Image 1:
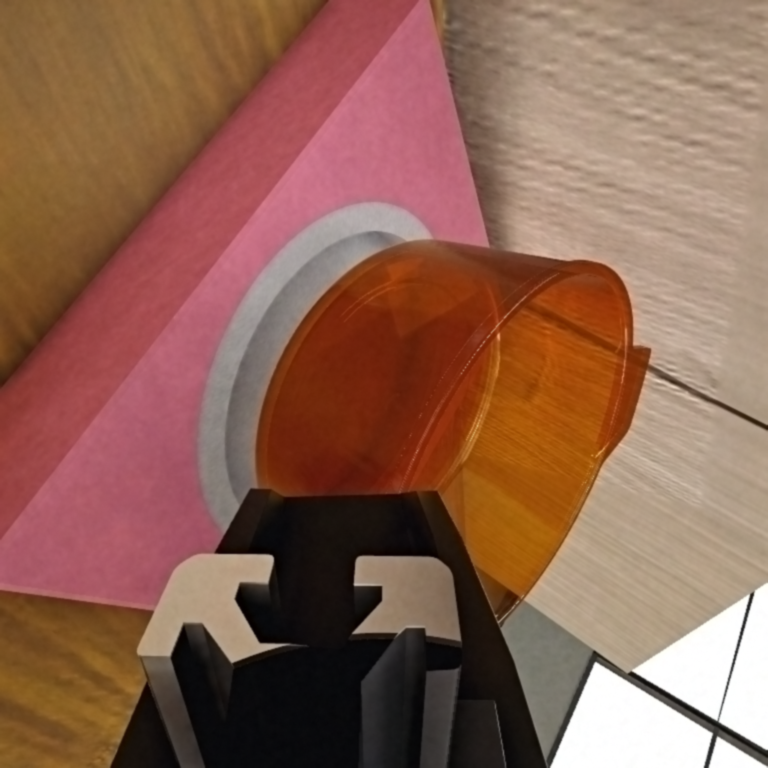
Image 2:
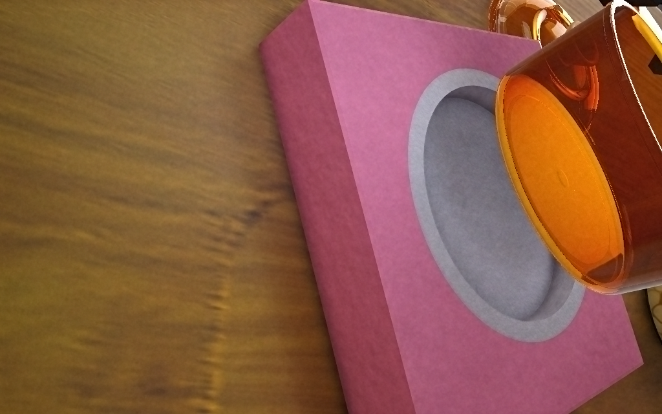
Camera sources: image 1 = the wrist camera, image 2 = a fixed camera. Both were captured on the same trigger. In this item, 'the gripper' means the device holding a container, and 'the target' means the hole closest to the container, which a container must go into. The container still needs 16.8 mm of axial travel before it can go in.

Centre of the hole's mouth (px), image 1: (354, 390)
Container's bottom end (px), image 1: (393, 406)
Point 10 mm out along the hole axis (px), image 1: (382, 403)
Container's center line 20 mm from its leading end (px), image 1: (457, 439)
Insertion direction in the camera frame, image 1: [-0.79, -0.34, 0.51]
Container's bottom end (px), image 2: (561, 179)
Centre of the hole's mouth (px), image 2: (509, 198)
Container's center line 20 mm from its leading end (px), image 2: (621, 154)
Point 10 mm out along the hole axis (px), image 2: (534, 190)
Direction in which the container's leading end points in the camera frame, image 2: [-0.67, 0.36, 0.65]
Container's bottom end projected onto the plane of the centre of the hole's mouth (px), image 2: (518, 193)
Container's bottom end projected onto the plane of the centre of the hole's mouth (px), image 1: (341, 383)
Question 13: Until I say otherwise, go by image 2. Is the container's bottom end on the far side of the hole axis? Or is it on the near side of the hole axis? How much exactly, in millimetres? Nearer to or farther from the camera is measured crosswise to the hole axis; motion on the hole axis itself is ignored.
6.7 mm to the far side
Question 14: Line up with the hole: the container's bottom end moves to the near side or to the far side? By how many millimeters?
6.7 mm to the near side
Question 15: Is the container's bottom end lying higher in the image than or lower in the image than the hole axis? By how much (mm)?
0.6 mm higher
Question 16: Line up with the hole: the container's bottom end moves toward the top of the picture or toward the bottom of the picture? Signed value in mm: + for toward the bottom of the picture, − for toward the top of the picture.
0.6
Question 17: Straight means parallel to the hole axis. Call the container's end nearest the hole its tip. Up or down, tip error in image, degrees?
Down 4.0°
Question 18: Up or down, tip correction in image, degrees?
Up 4.0°
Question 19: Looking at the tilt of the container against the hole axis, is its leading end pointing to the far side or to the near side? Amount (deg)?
7.6° to the near side
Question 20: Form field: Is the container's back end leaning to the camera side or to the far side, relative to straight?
The back end leans 7.6° to the far side.
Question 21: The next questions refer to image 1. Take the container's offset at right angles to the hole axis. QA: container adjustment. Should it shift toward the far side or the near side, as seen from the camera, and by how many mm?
Far side, 6.7 mm
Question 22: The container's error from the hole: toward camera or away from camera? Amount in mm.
Toward camera, 6.7 mm.
